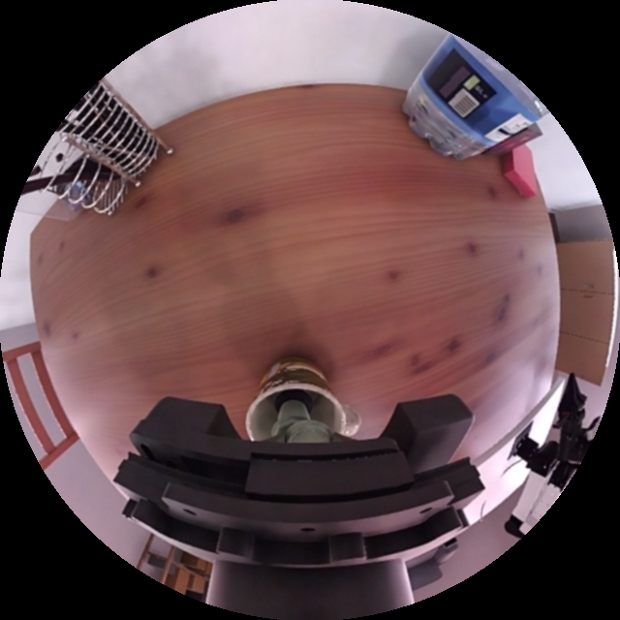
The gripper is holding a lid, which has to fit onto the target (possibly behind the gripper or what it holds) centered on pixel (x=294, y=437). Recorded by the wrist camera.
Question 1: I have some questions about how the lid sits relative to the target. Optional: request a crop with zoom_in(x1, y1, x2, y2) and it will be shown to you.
zoom_in(250, 390, 370, 510)
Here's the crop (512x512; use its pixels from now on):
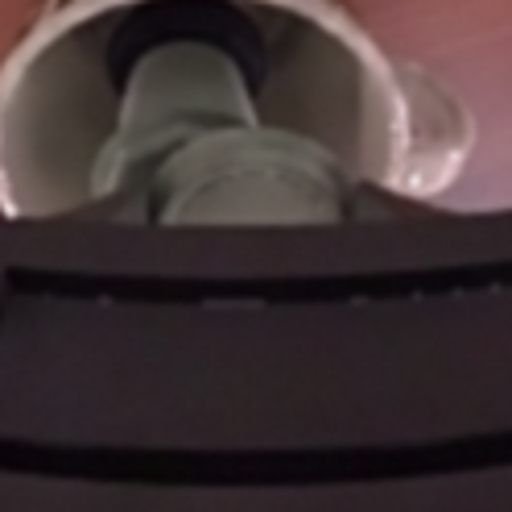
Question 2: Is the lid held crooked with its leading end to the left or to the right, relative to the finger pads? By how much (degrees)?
Unclear from this view: somewhere between 38.0° left and 21.0° right. A closer look or another angle would help.
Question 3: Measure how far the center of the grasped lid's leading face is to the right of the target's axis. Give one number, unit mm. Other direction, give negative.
10.3
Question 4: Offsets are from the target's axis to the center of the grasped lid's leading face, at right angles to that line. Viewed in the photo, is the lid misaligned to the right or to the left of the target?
Right
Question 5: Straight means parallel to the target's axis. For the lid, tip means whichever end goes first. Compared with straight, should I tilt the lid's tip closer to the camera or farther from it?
Closer to the camera.
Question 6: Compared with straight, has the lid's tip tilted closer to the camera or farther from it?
Farther from the camera.
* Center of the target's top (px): x=190, y=201
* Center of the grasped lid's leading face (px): x=251, y=216
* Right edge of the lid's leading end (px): x=358, y=208
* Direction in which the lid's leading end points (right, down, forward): [-0.02, 0.05, 1.00]
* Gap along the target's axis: 7.9 mm
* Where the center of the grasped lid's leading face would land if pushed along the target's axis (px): x=248, y=188
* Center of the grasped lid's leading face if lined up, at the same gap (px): x=192, y=229
